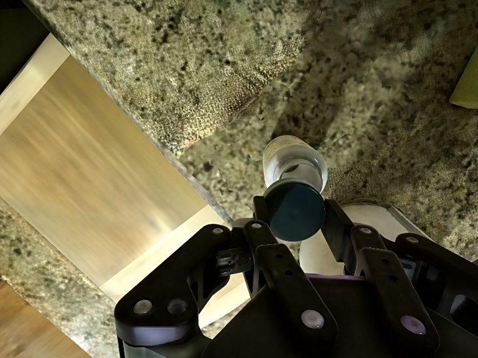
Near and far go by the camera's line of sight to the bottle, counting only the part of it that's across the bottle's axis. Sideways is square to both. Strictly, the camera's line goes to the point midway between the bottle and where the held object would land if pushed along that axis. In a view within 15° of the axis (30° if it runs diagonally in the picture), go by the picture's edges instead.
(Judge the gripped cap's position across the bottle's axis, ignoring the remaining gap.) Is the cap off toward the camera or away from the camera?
away from the camera
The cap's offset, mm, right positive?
-12.2 mm
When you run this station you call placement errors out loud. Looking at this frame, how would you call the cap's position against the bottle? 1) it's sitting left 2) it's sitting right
1
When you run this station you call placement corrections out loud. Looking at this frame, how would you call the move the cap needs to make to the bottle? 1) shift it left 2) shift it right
2
